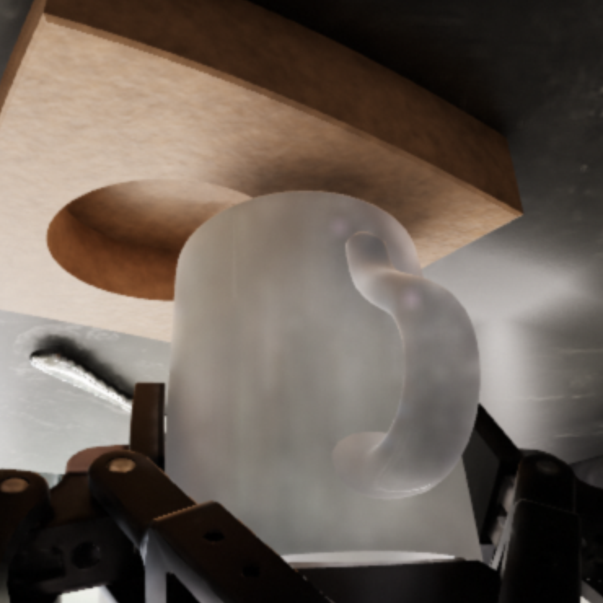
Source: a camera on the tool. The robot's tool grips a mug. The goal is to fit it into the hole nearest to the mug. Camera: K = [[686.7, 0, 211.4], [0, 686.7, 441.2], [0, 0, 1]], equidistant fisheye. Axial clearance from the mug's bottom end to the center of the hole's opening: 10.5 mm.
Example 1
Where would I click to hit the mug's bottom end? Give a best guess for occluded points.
x=297, y=266
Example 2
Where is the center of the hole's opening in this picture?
x=169, y=249
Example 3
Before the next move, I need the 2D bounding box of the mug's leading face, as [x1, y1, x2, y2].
[178, 186, 414, 327]
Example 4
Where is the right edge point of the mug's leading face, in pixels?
x=411, y=268
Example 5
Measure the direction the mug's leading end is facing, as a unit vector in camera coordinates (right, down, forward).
[-0.01, -0.93, 0.37]
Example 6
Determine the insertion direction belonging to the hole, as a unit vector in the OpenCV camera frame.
[0.02, -0.97, 0.23]
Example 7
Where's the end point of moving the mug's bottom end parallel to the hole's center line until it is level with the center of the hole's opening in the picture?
x=295, y=233
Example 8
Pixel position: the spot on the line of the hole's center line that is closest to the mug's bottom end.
x=168, y=281
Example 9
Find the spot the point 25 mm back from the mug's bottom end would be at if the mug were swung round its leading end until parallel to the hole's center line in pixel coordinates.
x=299, y=353
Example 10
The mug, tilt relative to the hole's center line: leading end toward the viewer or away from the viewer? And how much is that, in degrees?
8° away
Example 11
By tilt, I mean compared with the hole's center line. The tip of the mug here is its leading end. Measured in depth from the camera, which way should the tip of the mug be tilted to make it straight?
Toward the camera
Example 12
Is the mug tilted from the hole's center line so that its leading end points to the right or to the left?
Left
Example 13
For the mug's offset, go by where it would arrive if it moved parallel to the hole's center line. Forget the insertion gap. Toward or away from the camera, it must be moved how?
Away from the camera
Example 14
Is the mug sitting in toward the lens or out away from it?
in
